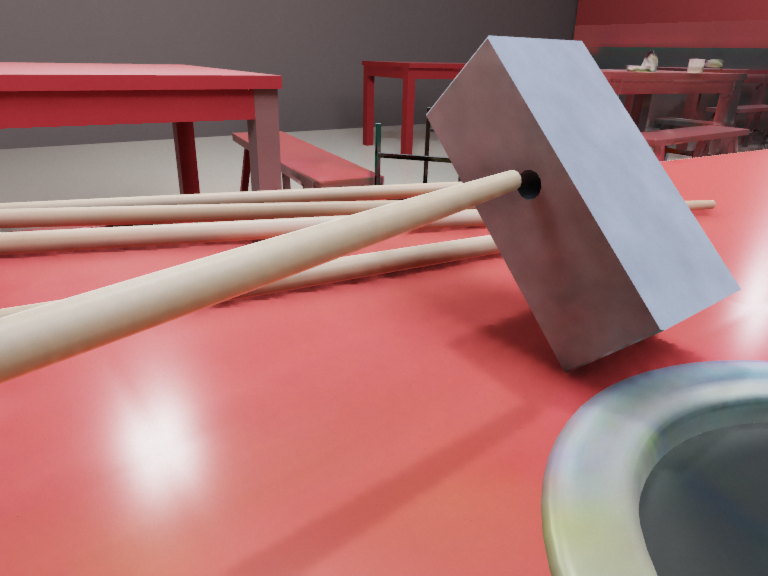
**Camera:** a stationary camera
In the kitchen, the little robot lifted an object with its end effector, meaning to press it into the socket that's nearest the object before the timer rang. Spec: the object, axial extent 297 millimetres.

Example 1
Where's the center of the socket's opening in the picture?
[528, 184]

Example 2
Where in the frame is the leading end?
[514, 179]

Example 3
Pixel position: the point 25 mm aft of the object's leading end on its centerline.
[433, 206]

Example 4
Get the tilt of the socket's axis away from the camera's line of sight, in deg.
38

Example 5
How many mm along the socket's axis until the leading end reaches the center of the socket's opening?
5.8 mm

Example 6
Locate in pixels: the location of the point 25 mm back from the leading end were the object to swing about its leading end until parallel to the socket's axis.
[426, 194]

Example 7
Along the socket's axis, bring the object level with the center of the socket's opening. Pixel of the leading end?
[532, 176]

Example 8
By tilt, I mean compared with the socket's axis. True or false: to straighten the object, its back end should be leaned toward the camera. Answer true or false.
false

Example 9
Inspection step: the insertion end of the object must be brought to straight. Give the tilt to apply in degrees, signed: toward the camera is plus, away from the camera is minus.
3°

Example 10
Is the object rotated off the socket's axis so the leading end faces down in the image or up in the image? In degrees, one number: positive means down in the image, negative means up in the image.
-6

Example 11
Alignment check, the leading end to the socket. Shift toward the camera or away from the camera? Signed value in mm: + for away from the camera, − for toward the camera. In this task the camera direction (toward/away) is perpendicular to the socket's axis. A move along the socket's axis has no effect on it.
1.1

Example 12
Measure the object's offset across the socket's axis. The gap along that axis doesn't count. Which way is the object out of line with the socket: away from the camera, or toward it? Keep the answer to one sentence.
It is out of line toward the camera.

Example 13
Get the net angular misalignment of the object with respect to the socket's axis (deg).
6
